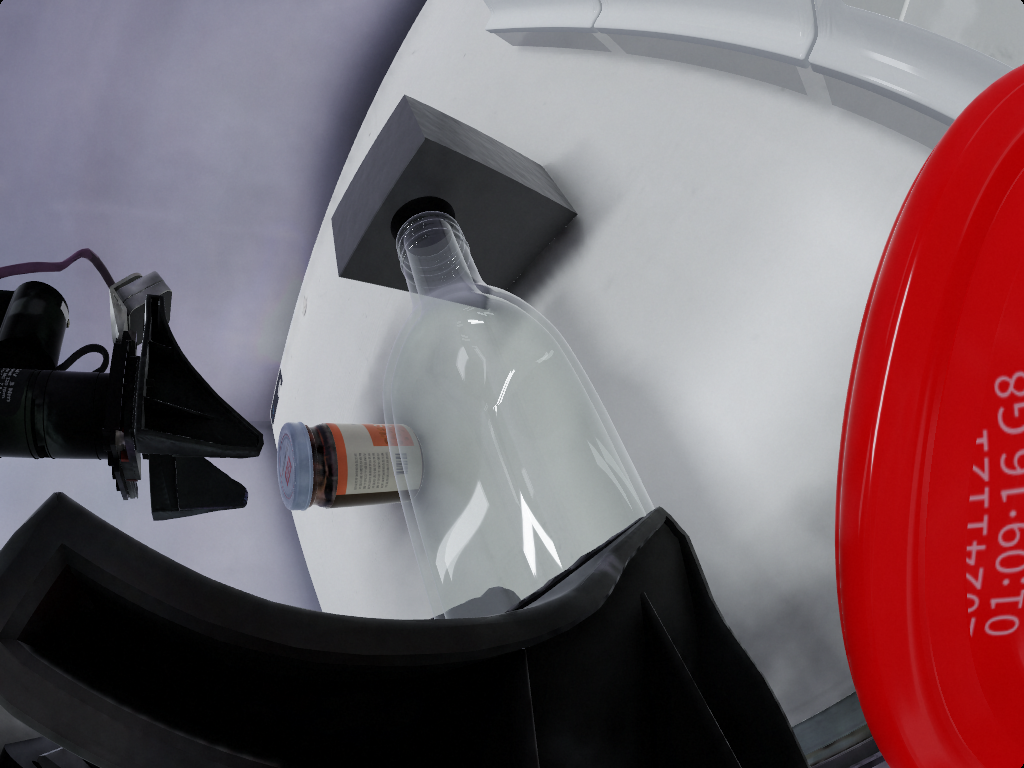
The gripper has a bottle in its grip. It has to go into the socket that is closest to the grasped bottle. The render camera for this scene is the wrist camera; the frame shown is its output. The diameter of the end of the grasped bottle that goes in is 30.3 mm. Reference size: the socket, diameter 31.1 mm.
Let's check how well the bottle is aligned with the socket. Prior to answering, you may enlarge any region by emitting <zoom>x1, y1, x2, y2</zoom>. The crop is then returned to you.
<zoom>280, 120, 600, 440</zoom>
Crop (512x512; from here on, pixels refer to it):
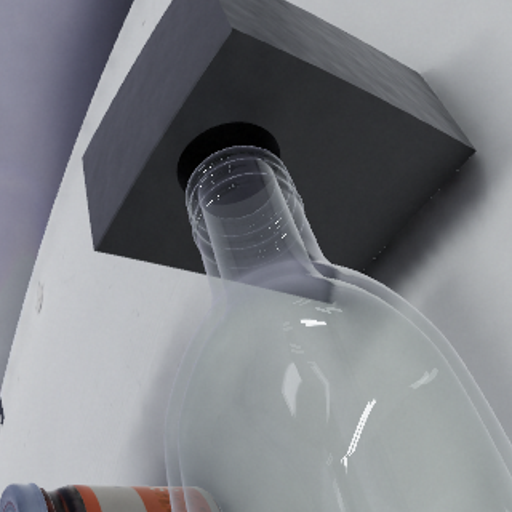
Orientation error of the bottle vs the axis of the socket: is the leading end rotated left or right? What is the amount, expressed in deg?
0°
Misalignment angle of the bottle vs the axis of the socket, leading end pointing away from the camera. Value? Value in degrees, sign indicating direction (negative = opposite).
5
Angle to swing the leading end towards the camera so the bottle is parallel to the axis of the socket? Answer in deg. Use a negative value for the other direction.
5
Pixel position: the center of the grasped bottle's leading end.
(236, 186)
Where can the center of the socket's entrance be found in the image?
(229, 165)
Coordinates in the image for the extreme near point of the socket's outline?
(215, 126)
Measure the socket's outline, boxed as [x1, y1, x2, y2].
[176, 122, 280, 205]
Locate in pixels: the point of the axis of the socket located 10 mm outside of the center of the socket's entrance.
(236, 186)
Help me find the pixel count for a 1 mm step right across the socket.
3.4
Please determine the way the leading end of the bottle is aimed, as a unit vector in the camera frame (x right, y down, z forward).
[-0.33, -0.80, 0.51]
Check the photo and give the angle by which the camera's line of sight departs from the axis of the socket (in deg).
40°
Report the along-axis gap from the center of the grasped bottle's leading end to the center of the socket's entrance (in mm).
10 mm
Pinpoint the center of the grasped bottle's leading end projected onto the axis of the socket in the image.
(236, 187)
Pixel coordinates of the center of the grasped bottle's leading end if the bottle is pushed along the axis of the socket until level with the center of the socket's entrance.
(228, 165)
